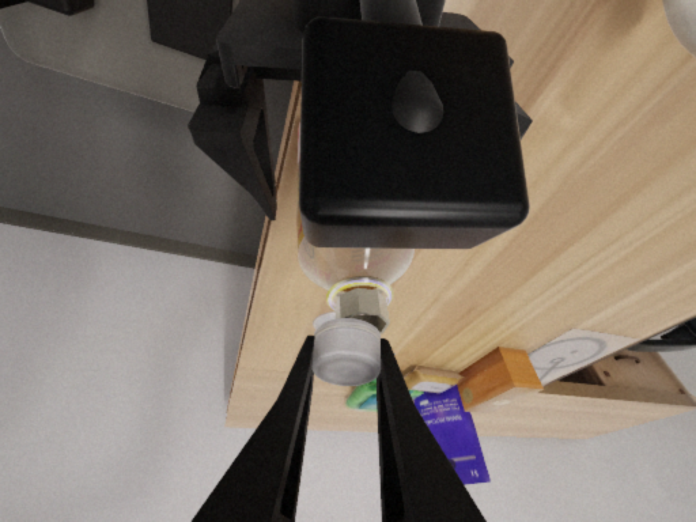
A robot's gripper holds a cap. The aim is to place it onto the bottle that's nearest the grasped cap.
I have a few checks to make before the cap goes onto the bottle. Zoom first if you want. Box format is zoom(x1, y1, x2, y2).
zoom(320, 290, 460, 430)
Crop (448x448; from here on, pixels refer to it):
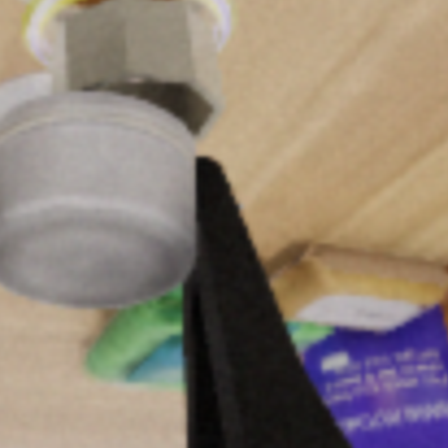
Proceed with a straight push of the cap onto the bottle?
Not yet. Swing the cap's rear end 4.5° to the right and 4.7° away from the viewer, pivoting on its leading end. Shift the cap 7 mm to the right and 4 mm toward the viewer. Then push it straight on.
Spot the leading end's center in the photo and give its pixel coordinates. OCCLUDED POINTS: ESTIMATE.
(89, 154)
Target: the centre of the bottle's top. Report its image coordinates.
(138, 118)
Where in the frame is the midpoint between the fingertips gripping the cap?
(88, 170)
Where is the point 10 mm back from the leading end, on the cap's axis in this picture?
(87, 220)
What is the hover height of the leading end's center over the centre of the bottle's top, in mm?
3
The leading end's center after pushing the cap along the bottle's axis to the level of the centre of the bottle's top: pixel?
(88, 137)
